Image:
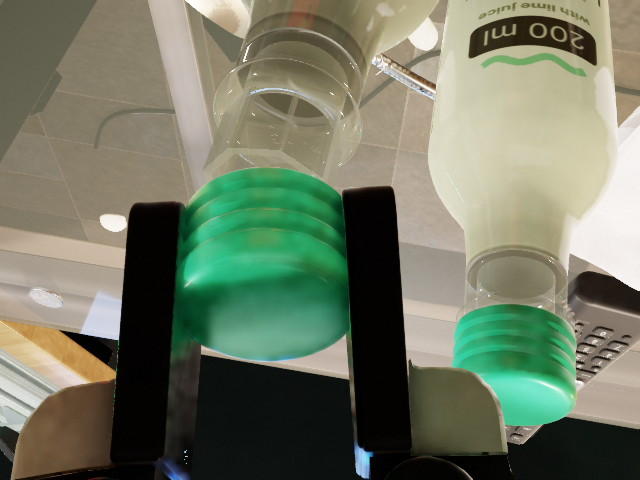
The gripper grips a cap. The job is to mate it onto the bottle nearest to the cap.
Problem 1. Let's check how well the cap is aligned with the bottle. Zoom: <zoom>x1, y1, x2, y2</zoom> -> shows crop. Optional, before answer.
<zoom>120, 130, 390, 400</zoom>
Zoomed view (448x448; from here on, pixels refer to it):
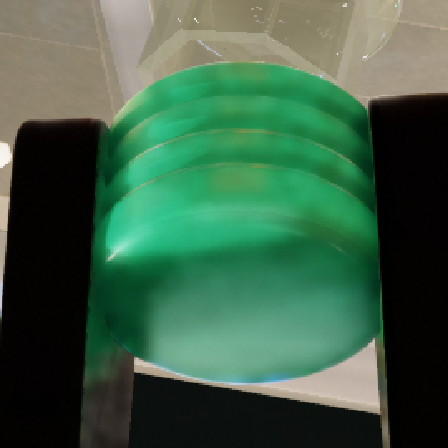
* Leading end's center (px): [247, 158]
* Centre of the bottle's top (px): [242, 102]
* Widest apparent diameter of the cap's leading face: 285 px
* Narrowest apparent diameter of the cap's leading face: 191 px
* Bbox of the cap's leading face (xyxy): [104, 54, 388, 245]
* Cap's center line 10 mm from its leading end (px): [244, 244]
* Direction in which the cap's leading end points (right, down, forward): [-0.02, -0.76, 0.65]
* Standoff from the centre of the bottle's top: 0.64 cm
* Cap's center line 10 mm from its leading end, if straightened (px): [221, 249]
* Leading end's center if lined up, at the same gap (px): [226, 154]
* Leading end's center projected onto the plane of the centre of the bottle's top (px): [262, 105]

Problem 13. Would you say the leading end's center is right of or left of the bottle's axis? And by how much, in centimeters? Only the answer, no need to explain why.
0.20 cm right

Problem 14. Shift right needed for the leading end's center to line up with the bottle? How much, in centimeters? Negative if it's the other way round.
-0.20

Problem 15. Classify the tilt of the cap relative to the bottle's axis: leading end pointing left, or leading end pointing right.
Left

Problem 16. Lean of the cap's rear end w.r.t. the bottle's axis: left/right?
Right

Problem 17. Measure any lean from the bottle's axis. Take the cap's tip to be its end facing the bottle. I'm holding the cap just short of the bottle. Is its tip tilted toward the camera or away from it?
Away from the camera.

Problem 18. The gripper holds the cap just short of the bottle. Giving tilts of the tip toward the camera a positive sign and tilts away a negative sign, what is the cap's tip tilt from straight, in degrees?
-8°
